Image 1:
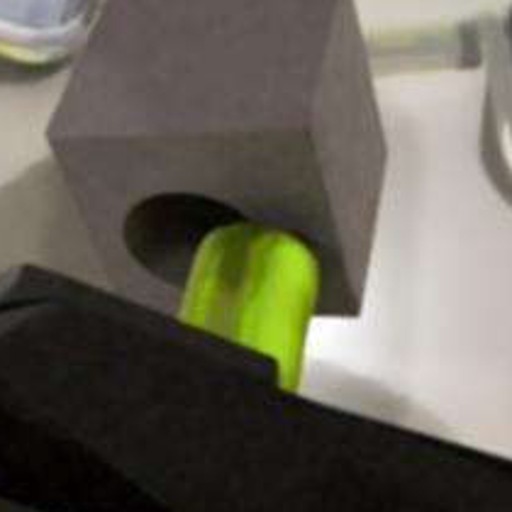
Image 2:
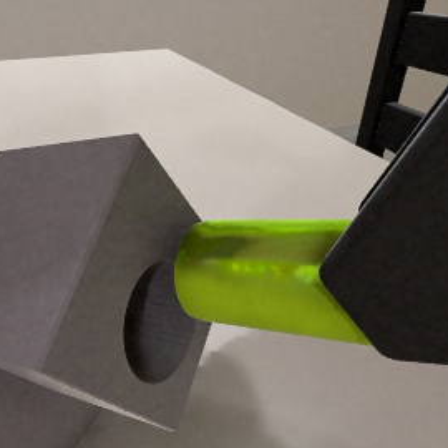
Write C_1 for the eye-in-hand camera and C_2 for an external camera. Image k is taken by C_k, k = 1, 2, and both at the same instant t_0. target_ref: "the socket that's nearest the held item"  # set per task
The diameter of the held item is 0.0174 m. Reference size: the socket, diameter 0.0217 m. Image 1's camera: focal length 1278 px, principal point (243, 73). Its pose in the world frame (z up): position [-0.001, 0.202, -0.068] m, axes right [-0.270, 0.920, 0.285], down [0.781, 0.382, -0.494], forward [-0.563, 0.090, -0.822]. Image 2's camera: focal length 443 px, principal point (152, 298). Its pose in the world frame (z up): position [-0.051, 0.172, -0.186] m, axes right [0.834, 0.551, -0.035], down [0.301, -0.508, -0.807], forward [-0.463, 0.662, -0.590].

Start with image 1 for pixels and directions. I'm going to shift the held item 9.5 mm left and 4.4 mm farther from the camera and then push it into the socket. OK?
Yes. It's already straight, so go ahead.
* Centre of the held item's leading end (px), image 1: (259, 260)
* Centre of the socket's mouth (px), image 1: (194, 244)
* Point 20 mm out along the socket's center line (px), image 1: (160, 357)
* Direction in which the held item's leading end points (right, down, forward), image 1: [0.19, -0.65, 0.74]
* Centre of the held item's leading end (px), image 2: (197, 270)
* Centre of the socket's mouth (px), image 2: (163, 321)
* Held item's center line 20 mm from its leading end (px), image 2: (313, 278)
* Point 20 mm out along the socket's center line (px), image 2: (275, 341)
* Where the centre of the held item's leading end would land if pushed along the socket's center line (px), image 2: (182, 268)
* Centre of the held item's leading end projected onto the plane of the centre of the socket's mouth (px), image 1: (263, 243)
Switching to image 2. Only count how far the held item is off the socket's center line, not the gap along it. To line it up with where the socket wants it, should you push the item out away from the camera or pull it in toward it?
Pull in
